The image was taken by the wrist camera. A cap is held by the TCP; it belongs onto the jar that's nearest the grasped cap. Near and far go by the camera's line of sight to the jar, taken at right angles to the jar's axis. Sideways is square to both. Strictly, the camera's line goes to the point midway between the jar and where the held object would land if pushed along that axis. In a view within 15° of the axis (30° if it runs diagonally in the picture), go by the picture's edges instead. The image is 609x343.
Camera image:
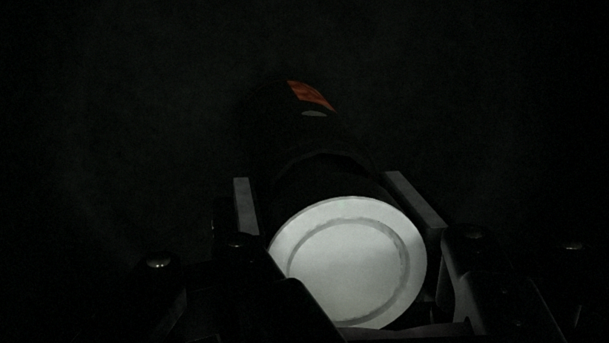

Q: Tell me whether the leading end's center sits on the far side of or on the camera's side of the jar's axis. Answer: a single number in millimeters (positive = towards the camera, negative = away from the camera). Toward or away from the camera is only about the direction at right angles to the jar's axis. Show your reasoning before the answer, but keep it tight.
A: Leading end at (329, 239), jar at (323, 202)
Gap along the axis ≈ 14.8 mm
Pushed straight on, it lands at (318, 215)
Its miss has a component of 9.1 px away from the camera
Scale that way ≈ 2.88 px/mm
Offset = 9.1 / 2.88 = 3.2 mm
Answer: -3.2
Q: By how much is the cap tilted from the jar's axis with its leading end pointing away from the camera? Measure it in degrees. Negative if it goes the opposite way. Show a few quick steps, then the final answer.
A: Leading end at (329, 239)
10 mm back along its center line: (338, 258)
If it were straight, that would be at (338, 259)
The difference has a component of 0.1 px towards the camera
At about 3.23 px/mm, that's 0.1 / 3.23 = 0.0 mm
Its back end leans asin(0.0 / 10) = 0° that way
Answer: 0
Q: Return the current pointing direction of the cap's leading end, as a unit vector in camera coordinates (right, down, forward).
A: [-0.02, -0.36, 0.93]
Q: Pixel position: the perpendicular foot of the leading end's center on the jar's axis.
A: (335, 226)
